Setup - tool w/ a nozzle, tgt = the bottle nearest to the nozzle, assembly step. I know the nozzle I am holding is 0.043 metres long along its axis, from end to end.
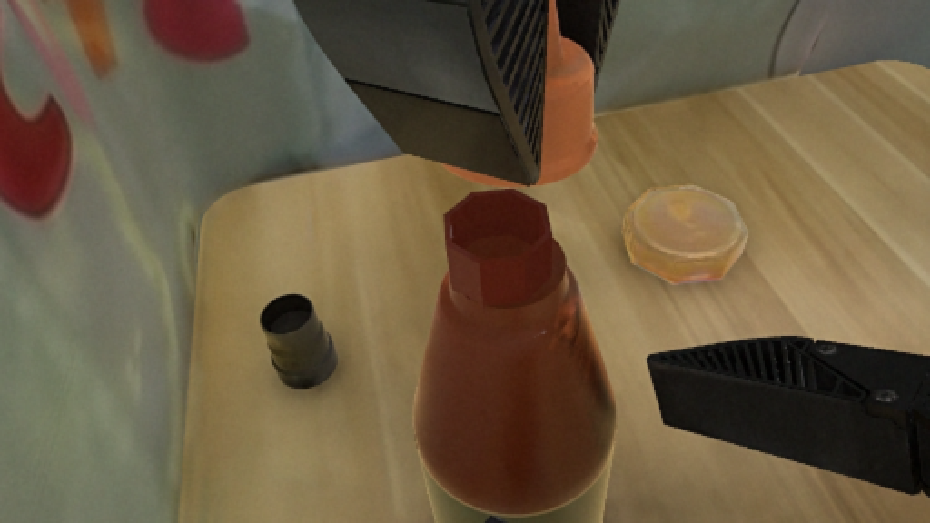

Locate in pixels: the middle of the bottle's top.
[496, 224]
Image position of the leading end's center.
[513, 142]
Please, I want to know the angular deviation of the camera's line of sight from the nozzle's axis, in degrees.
59.2 degrees
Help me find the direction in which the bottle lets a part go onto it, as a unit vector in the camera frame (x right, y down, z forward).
[0.08, 0.69, 0.72]
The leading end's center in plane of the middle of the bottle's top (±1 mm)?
no
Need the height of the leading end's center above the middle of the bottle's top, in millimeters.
22 mm
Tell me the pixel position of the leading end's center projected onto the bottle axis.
[492, 143]
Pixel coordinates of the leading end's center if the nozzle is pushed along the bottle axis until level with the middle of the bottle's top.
[515, 223]
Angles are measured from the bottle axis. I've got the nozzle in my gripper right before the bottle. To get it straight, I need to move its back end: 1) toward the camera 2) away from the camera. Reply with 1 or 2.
1
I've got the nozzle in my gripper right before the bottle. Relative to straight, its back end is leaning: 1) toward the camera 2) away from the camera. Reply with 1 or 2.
2
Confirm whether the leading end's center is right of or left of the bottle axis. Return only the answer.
right
